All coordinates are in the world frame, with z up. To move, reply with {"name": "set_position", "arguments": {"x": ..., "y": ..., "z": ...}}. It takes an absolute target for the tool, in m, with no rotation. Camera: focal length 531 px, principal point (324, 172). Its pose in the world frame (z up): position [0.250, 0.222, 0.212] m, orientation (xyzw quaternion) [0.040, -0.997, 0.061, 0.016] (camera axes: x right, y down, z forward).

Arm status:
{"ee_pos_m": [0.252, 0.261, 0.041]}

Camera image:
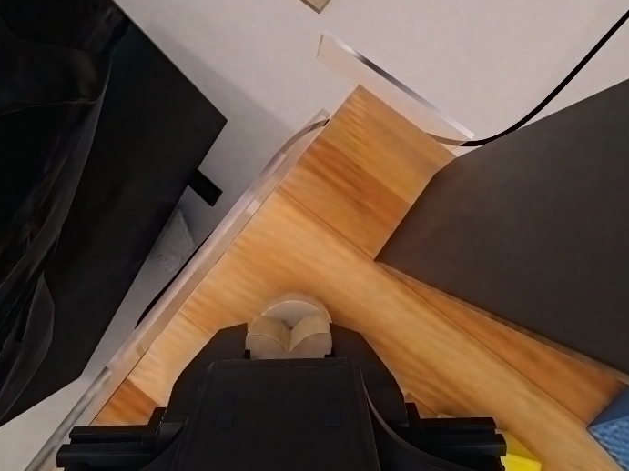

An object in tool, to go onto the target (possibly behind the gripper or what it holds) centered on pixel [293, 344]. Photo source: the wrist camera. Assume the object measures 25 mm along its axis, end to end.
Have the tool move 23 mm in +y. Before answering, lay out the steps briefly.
Now at [0.252, 0.261, 0.041]
Move by [0.000, 0.023, 0.000]
x: 0.252 + 0.000 = 0.252
y: 0.261 + 0.023 = 0.284
z: 0.041 + 0.000 = 0.041
So: {"name": "set_position", "arguments": {"x": 0.252, "y": 0.284, "z": 0.041}}

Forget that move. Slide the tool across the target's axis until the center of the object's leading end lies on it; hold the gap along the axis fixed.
{"name": "set_position", "arguments": {"x": 0.252, "y": 0.259, "z": 0.041}}
